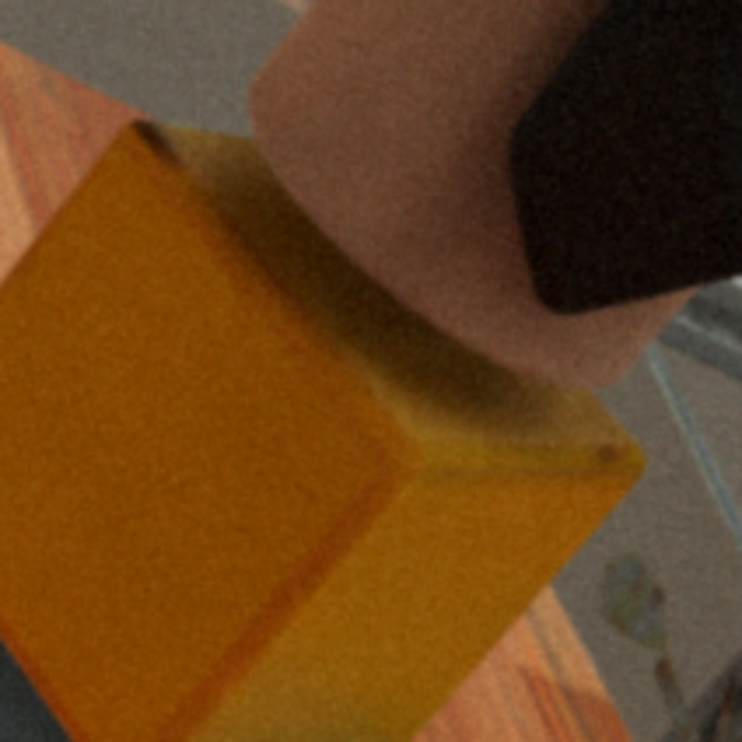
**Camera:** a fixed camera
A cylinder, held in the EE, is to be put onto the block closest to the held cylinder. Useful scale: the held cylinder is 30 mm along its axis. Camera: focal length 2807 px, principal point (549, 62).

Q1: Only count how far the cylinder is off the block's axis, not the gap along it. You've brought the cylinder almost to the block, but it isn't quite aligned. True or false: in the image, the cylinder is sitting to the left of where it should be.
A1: True

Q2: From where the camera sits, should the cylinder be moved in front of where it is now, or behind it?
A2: behind
